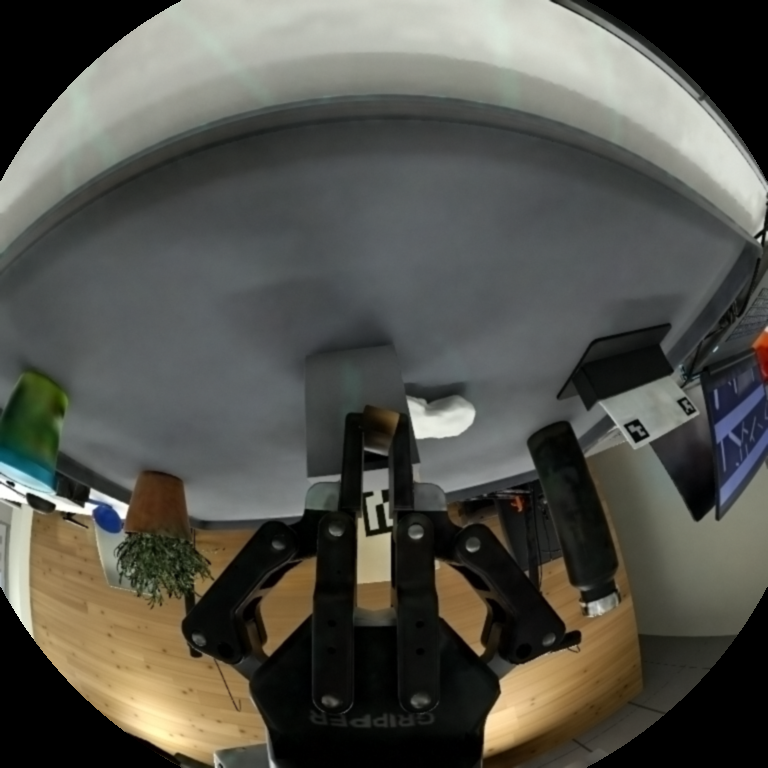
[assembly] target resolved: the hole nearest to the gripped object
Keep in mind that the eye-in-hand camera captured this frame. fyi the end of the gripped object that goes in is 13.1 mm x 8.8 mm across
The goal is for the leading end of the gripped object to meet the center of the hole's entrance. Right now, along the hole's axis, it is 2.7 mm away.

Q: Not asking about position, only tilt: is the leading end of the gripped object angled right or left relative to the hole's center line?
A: left
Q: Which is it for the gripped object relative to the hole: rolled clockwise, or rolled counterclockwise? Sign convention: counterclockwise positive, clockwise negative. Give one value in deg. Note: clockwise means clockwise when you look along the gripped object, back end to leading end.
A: -23
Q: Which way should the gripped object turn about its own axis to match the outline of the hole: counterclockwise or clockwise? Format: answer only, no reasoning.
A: counterclockwise
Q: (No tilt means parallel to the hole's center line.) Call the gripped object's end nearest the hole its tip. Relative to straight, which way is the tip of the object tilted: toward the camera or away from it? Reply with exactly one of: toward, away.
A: away
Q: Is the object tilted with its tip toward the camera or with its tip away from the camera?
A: It's tilted 7° with its tip away from the camera.
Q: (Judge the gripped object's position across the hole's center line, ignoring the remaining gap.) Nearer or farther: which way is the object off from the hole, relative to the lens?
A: Farther
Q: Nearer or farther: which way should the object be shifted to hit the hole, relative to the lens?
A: Nearer
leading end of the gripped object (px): (376, 444)
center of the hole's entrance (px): (377, 449)
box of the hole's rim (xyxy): [359, 436, 395, 463]
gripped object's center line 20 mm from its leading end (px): (378, 430)
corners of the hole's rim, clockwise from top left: (359, 441), (391, 436), (395, 458), (362, 463)
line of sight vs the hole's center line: 21°
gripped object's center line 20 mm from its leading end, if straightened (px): (375, 424)
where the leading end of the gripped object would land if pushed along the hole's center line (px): (377, 446)
